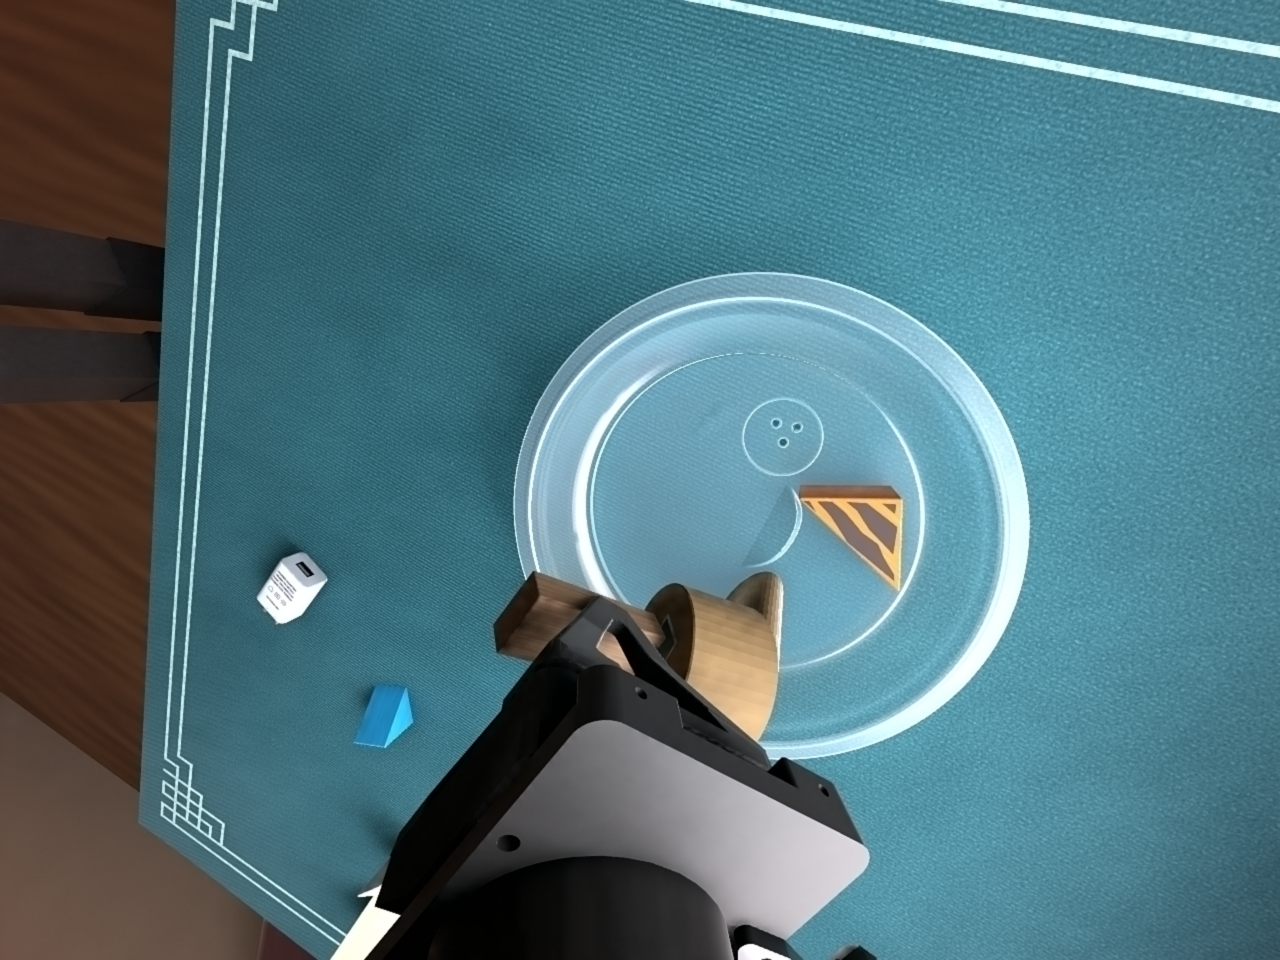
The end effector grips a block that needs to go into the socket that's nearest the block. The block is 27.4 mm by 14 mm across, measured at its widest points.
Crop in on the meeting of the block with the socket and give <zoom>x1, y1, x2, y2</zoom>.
<zoom>440, 560, 710, 830</zoom>
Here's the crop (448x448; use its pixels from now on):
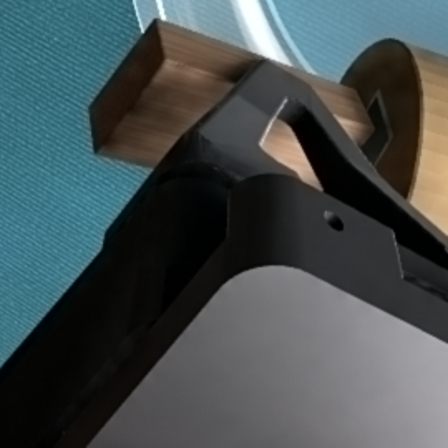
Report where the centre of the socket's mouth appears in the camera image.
[356, 161]
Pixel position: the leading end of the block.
[332, 148]
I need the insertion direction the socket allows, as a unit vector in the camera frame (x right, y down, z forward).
[0.89, 0.35, 0.28]
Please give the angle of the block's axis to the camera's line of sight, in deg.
50 degrees
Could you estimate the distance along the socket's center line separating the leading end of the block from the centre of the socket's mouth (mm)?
6.8 mm
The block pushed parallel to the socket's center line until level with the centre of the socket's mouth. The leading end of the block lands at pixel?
[357, 155]
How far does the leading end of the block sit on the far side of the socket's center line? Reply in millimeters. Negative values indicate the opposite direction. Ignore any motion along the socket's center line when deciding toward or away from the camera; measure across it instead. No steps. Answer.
+0.2
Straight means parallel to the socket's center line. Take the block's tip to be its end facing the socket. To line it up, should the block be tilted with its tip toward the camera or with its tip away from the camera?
Tilt it 18° with its tip toward the camera.
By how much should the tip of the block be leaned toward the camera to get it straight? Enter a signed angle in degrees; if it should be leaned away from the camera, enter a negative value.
18°
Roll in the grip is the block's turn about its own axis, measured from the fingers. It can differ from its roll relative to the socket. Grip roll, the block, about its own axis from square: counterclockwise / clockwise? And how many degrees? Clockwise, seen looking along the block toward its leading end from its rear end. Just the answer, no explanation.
0 degrees
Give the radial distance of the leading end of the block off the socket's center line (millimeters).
1.6 mm
